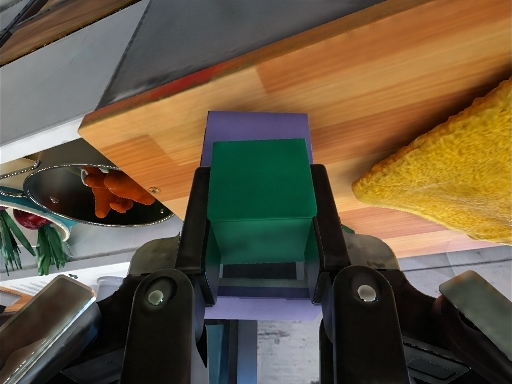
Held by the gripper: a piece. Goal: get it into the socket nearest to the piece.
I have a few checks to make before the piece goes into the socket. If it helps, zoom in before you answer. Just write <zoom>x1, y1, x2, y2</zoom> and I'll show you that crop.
<zoom>180, 160, 370, 350</zoom>
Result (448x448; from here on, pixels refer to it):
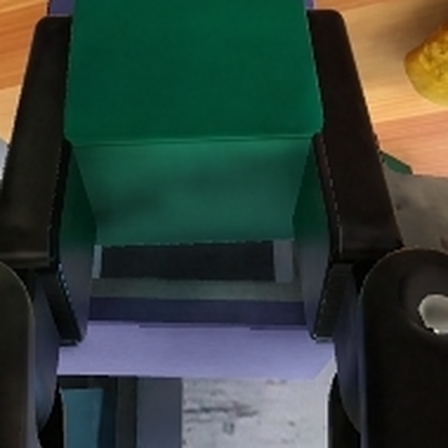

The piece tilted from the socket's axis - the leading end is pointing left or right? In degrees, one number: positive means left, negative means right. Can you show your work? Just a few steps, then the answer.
Leading end at (193,154)
20 mm back along its center line: (191,79)
If it were straight, that would be at (199,82)
The difference has a component of 8.9 px left
At about 7.62 px/mm, that's 8.9 / 7.62 = 1.2 mm
Its back end leans asin(1.2 / 20) = 3° that way, so its leading end points right
Answer: -3

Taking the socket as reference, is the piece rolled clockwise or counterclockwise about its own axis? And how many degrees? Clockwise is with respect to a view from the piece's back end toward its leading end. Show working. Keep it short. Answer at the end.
Across its leading end, its midline runs from (99,158) to (288,151)
Matched to the socket, that would run from (99,155) to (288,154)
So it's rolled about 2° counterclockwise
Answer: Counterclockwise, 2 degrees

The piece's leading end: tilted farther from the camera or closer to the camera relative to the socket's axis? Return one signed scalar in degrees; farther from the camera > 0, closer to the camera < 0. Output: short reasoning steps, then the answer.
Leading end at (193,154)
20 mm back along its center line: (191,79)
If it were straight, that would be at (199,82)
The difference has a component of 2.5 px farther from the camera
At about 6.32 px/mm, that's 2.5 / 6.32 = 0.4 mm
Its back end leans asin(0.4 / 20) = 1° that way, so its leading end points closer to the camera
Answer: -1

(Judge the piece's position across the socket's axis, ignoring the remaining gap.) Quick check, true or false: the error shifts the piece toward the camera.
False

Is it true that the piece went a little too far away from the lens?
Yes

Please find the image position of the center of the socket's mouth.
(191,186)

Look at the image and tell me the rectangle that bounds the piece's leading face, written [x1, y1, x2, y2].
[94, 74, 300, 248]

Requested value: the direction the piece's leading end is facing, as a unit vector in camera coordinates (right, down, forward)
[0.03, 0.58, 0.81]

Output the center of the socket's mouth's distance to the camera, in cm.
11.3 cm

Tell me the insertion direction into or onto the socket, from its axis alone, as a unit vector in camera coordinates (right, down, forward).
[-0.02, 0.56, 0.82]

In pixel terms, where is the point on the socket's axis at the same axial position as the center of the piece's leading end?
(192,173)

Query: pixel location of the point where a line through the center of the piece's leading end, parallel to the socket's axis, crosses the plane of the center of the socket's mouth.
(192,167)
